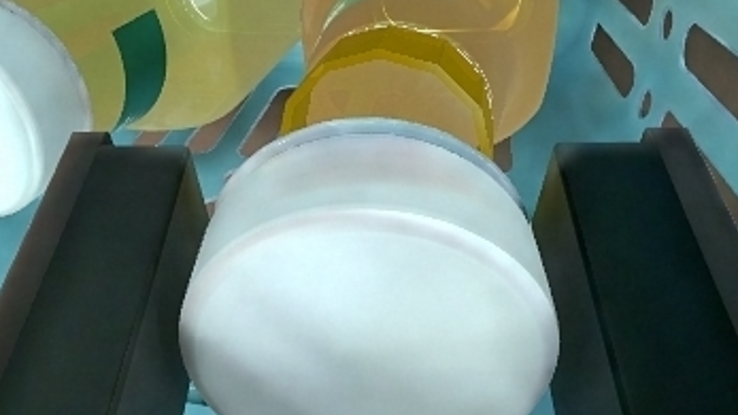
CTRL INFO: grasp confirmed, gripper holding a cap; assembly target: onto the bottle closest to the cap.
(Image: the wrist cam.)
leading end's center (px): [366, 260]
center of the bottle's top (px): [380, 156]
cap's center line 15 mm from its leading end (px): [364, 353]
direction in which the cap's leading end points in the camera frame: [0.07, -0.59, 0.80]
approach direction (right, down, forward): [0.24, -0.53, 0.82]
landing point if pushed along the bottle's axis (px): [395, 167]
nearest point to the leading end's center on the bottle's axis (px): [347, 247]
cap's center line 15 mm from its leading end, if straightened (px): [340, 344]
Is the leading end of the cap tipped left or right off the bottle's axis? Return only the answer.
left
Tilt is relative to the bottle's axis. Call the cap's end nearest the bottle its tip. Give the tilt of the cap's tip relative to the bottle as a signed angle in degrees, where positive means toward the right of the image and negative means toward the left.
-10°
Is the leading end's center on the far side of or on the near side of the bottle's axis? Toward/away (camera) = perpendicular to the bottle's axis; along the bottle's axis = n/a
far side
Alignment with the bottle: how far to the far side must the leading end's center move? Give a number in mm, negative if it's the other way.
-1
